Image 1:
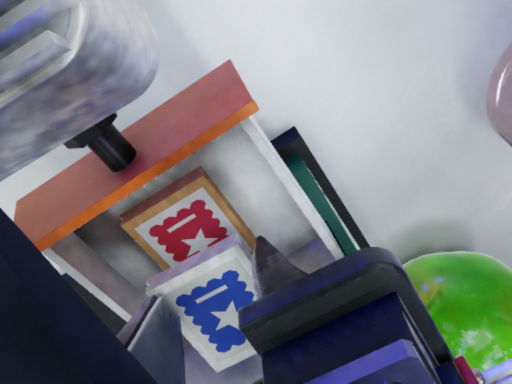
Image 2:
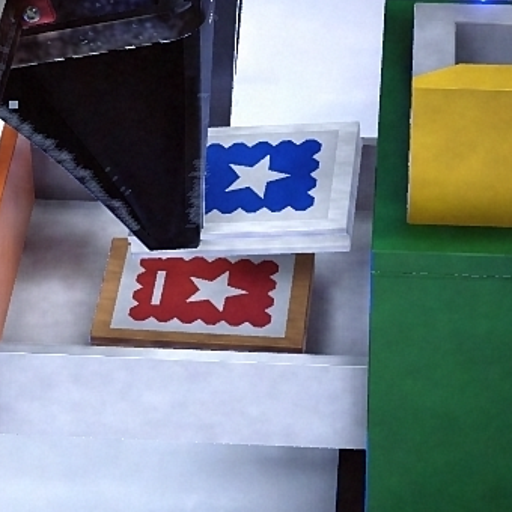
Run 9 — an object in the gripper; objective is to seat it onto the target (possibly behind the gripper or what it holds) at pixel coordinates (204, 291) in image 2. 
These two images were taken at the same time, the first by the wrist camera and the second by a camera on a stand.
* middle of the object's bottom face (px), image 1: (225, 300)
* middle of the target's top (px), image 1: (195, 240)
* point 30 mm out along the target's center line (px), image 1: (212, 304)
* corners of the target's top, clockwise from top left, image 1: (119, 225), (203, 174), (263, 254), (188, 297)
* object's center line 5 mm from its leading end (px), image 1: (226, 311)
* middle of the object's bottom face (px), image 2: (249, 200)
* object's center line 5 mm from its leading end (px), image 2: (245, 181)
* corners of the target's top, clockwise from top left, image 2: (113, 236), (316, 247), (301, 349), (87, 335)
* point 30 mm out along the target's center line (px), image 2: (200, 168)
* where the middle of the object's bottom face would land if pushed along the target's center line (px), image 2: (251, 289)
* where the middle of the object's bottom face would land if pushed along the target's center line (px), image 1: (212, 255)
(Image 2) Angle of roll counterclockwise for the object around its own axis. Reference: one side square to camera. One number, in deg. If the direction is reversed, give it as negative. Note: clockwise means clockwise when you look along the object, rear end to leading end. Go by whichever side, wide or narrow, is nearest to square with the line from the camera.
-13.3
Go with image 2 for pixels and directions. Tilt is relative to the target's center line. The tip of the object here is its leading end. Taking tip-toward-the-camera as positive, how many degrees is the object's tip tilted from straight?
-3.0 degrees
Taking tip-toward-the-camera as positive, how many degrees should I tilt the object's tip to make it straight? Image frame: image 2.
3.0 degrees
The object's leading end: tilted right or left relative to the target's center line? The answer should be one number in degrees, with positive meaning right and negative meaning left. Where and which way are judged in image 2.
7.5
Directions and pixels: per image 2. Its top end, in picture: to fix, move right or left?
right
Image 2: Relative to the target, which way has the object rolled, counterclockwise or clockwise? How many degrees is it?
0.2 degrees clockwise
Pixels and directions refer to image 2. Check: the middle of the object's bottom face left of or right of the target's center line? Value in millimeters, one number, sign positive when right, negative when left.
9.3
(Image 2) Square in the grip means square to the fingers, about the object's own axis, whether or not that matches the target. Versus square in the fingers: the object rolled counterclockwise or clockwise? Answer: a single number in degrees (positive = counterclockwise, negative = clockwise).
-0.6
